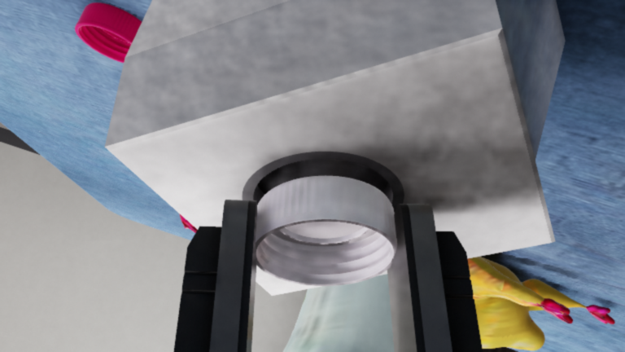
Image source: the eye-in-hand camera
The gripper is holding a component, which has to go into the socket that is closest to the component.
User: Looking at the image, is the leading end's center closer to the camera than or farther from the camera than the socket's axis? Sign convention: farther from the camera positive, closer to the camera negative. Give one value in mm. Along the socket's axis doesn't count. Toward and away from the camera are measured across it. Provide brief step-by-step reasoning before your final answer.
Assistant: Leading end at (324, 211), socket at (323, 200)
Gap along the axis ≈ 4.0 mm
Pushed straight in, it lands at (324, 196)
Its miss has a component of 3.5 px closer to the camera
Scale that way ≈ 2.33 px/mm
Offset = 3.5 / 2.33 = 1.5 mm
Final answer: -1.5

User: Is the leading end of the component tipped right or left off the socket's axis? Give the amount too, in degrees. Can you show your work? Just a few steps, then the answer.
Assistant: Leading end at (324, 211)
10 mm back along its center line: (324, 250)
If it were straight, that would be at (324, 249)
The difference has a component of 0.1 px left
At about 4.49 px/mm, that's 0.1 / 4.49 = 0.0 mm
Its tail end leans asin(0.0 / 10) = 0° that way
Final answer: 0 degrees

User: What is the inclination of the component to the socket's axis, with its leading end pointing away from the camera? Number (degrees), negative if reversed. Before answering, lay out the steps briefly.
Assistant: Leading end at (324, 211)
10 mm back along its center line: (324, 250)
If it were straight, that would be at (324, 249)
The difference has a component of 0.5 px farther from the camera
At about 2.18 px/mm, that's 0.5 / 2.18 = 0.2 mm
Its tail end leans asin(0.2 / 10) = 1° that way, so its leading end points closer to the camera
Final answer: -1

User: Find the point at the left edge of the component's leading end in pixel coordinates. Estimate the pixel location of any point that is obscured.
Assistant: (255, 212)

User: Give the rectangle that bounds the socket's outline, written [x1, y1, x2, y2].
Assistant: [253, 158, 392, 235]

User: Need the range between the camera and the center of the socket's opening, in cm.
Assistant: 15.4 cm

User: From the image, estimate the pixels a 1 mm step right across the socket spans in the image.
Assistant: 4.2

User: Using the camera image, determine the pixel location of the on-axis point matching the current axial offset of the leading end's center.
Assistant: (323, 215)
